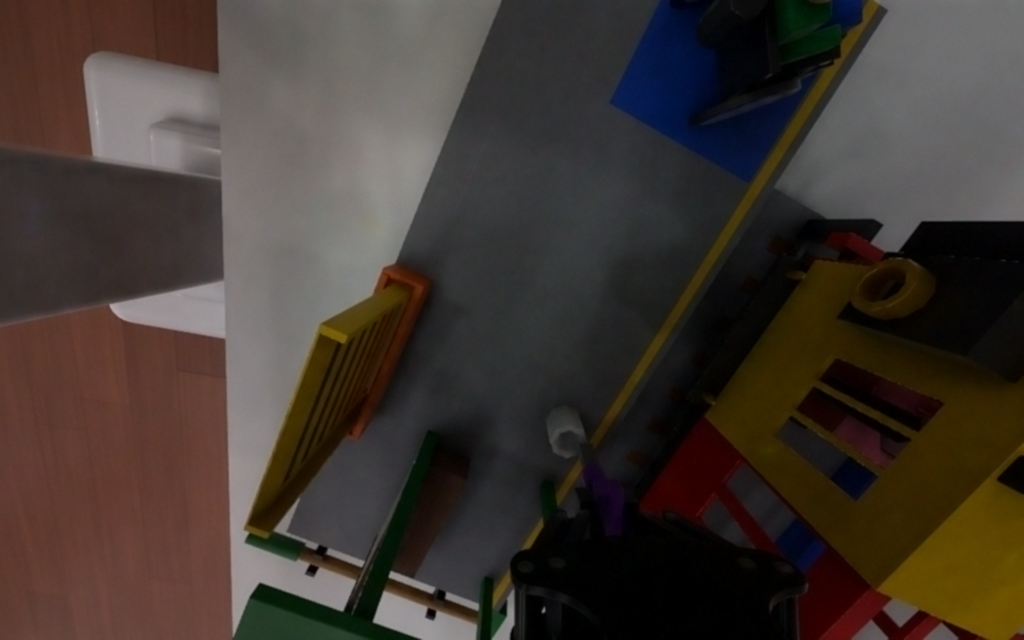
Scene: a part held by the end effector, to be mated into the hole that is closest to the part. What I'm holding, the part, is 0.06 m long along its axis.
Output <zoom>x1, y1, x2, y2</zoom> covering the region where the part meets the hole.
<zoom>510, 400, 620, 510</zoom>
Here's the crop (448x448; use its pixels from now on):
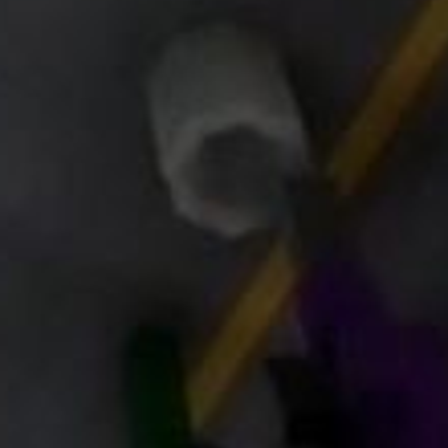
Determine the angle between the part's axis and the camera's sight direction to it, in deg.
36°
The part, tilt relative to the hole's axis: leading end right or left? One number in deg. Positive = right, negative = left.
0
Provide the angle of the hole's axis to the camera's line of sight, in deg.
35°
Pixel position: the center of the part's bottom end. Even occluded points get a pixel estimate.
x=303, y=189
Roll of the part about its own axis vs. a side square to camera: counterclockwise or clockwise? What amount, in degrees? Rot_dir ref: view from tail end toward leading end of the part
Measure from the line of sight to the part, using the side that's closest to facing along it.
clockwise, 17°
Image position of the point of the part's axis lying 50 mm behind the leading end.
x=383, y=447
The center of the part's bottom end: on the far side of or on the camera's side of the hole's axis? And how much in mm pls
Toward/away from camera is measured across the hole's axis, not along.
far side, 4.6 mm
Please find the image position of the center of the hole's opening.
x=239, y=170
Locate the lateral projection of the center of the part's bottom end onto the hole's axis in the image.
x=241, y=177
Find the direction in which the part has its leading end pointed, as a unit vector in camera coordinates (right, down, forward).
[0.01, -0.26, 0.96]
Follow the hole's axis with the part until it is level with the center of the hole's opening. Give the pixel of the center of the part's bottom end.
x=301, y=182
